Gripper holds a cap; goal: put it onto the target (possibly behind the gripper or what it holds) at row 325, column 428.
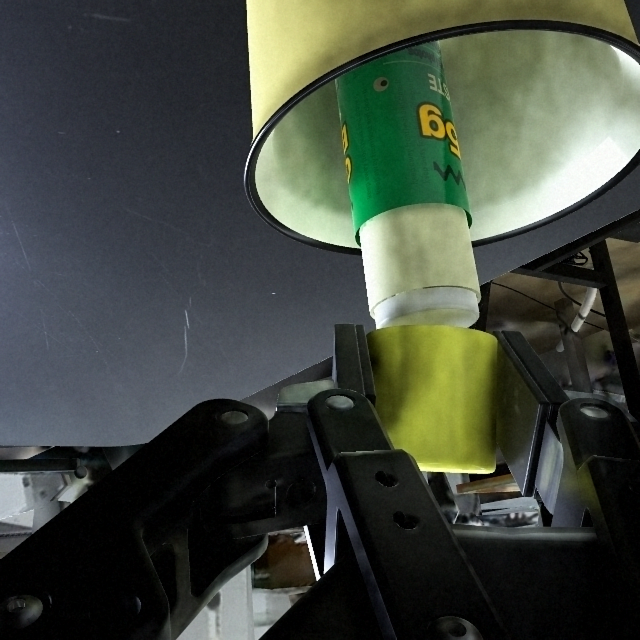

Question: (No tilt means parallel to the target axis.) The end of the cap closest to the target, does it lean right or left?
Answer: It leans right.

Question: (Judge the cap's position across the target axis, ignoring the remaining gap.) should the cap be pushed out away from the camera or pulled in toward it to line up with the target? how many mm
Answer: pushed out away from the camera, 5 mm

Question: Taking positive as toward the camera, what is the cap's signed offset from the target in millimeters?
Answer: +5 mm

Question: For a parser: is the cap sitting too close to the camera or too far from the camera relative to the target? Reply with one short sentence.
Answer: It is too close to the camera.

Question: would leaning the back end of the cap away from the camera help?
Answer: no

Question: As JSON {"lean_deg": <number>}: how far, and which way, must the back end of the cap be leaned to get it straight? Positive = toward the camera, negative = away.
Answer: {"lean_deg": 4}

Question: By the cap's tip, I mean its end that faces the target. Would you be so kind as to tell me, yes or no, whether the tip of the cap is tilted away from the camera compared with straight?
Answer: No
